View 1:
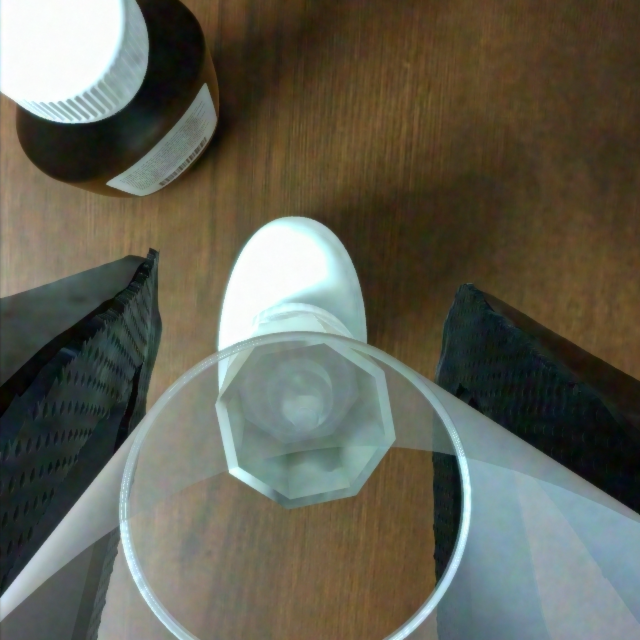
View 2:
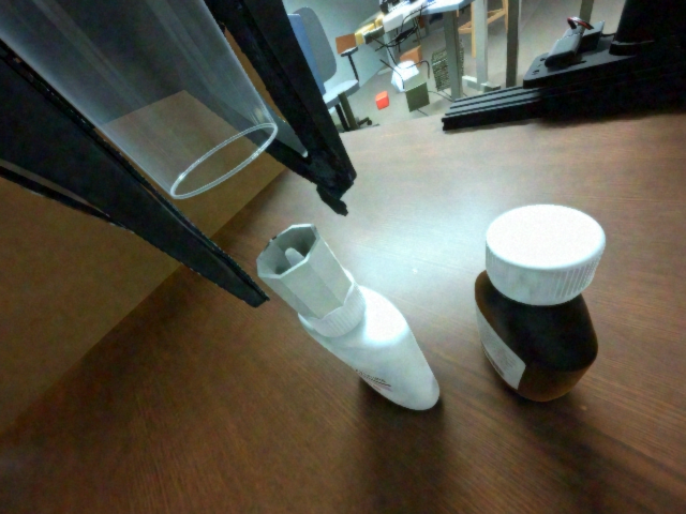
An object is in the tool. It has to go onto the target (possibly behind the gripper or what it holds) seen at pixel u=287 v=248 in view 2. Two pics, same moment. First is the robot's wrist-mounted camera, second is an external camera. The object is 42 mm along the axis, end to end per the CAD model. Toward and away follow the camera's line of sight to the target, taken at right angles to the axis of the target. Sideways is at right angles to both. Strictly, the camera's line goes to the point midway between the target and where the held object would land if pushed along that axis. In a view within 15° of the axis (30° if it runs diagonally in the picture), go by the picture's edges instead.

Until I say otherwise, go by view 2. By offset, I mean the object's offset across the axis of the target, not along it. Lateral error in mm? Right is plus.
3 mm

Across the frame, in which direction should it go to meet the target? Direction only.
left

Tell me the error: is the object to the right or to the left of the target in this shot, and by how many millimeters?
To the right, 3 millimeters

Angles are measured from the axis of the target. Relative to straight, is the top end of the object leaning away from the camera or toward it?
It leans 3 degrees toward the camera.

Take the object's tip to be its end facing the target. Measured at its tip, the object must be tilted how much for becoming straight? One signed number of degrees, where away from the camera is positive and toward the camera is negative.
-3°

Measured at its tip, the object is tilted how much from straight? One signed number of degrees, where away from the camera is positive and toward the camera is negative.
+3°
